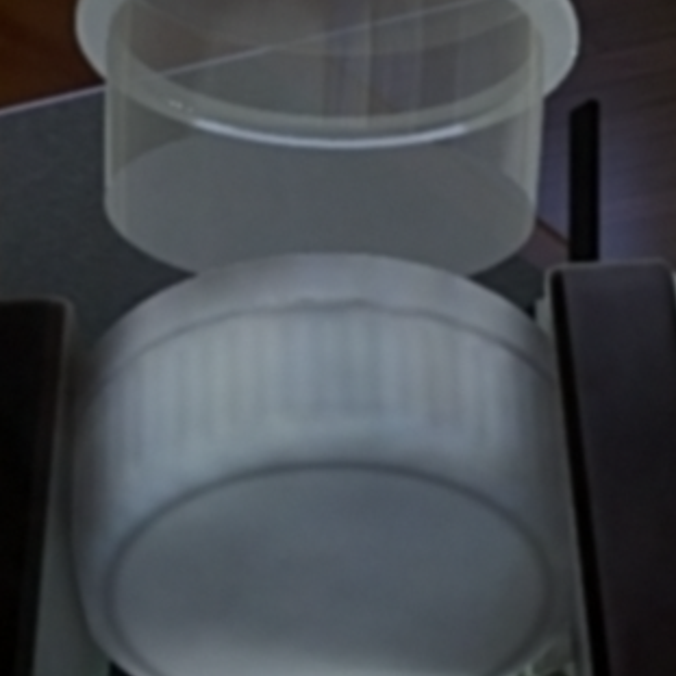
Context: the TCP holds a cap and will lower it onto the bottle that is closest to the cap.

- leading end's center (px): (322,418)
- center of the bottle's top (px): (318,215)
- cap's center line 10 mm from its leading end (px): (327,570)
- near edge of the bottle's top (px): (321,123)
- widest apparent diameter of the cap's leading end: 510 px
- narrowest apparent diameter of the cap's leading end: 315 px
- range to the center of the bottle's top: 15.3 cm
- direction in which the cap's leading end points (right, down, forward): [-0.01, -0.65, 0.76]
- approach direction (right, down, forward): [0.05, -0.86, 0.51]
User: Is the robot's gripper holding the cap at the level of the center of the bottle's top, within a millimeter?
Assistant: no
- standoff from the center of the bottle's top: 10.3 mm
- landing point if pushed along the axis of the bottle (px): (328,247)
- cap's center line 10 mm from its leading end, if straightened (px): (315,596)
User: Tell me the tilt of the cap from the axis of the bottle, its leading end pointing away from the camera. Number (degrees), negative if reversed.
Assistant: 19
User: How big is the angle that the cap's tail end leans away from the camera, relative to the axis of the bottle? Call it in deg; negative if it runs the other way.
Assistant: -19
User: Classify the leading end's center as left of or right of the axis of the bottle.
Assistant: right
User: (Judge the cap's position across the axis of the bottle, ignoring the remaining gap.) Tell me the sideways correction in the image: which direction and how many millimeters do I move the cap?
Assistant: Left, 0.6 mm
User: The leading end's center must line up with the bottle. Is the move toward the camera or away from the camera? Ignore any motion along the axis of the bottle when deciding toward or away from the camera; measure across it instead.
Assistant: toward
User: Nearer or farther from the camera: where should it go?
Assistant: nearer
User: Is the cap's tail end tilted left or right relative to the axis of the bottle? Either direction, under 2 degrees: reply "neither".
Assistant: right
